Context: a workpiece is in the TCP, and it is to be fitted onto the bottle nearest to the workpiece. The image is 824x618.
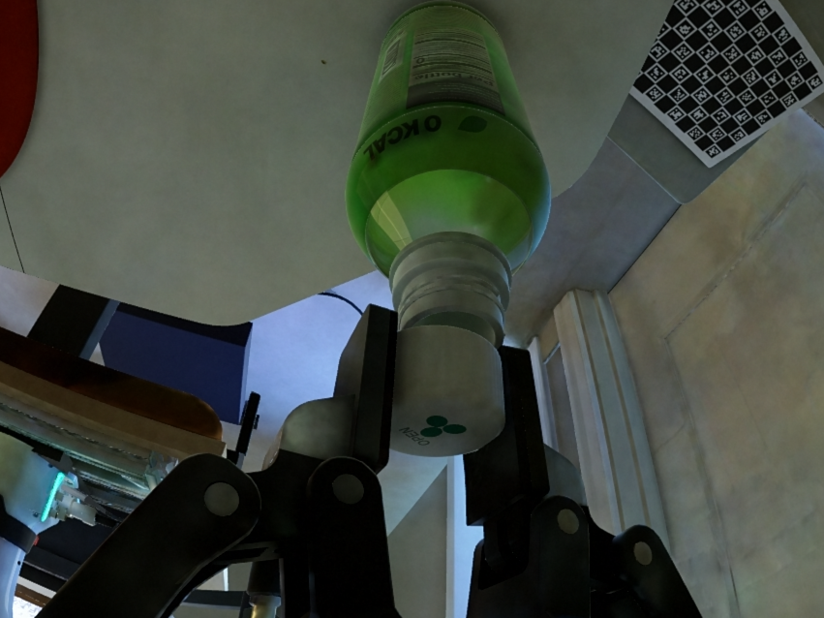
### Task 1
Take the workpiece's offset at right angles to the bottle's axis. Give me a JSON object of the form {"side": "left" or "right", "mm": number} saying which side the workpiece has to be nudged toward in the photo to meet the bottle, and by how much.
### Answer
{"side": "right", "mm": 4}
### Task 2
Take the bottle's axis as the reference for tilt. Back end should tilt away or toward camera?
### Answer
toward
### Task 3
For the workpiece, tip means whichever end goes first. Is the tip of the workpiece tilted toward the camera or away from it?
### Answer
toward
